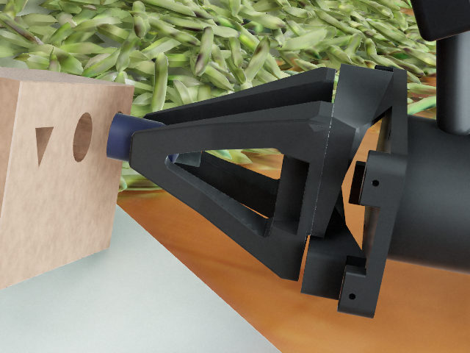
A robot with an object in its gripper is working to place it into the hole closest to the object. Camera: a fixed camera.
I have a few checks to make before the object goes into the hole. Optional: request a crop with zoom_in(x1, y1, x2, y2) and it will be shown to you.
zoom_in(30, 20, 240, 230)
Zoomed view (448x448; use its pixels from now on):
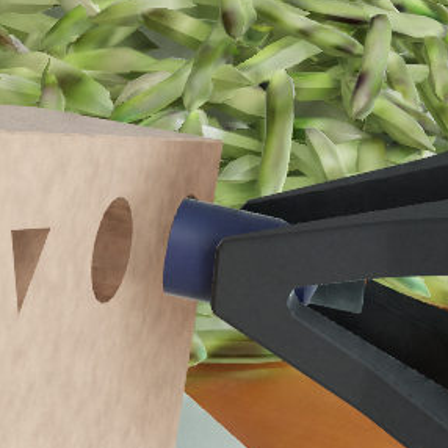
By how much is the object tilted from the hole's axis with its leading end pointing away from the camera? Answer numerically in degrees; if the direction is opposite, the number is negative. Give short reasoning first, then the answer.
Leading end at [176, 246]
30 mm back along its center line: [333, 279]
If it were straight, that would be at [330, 275]
The difference has a component of 6.0 px farther from the camera
At about 1.37 px/mm, that's 6.0 / 1.37 = 4.4 mm
Its rear end leans asin(4.4 / 30) = 8° that way, so its leading end points closer to the camera
So: -8
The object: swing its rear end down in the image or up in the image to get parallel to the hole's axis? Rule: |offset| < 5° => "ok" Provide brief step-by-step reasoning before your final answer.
Leading end at [176, 246]
30 mm back along its center line: [333, 279]
If it were straight, that would be at [330, 275]
The difference has a component of 4.0 px down in the image
At about 5.44 px/mm, that's 4.0 / 5.44 = 0.7 mm
Its rear end leans asin(0.7 / 30) = 1° that way, so its leading end points up in the image
So: ok
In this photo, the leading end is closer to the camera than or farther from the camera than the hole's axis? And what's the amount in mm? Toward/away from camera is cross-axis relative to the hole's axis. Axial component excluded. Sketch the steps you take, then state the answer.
Leading end at [176, 246], hole at [112, 250]
Gap along the axis ≈ 11.6 mm
Pushed straight in, it lands at [117, 235]
Its miss has a component of 2.5 px farther from the camera
Scale that way ≈ 1.83 px/mm
Offset = 2.5 / 1.83 = 1.4 mm
So: farther, 1.4 mm
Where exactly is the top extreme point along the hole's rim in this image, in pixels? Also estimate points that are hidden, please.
[122, 196]
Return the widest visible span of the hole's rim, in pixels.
108 px
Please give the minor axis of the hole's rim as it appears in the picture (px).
37 px
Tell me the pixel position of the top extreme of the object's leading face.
[186, 197]
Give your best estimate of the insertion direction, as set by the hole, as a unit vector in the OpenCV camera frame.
[-0.96, -0.18, 0.20]
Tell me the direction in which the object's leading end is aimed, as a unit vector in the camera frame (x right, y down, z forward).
[-0.98, -0.21, 0.06]
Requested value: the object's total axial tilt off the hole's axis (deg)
8°
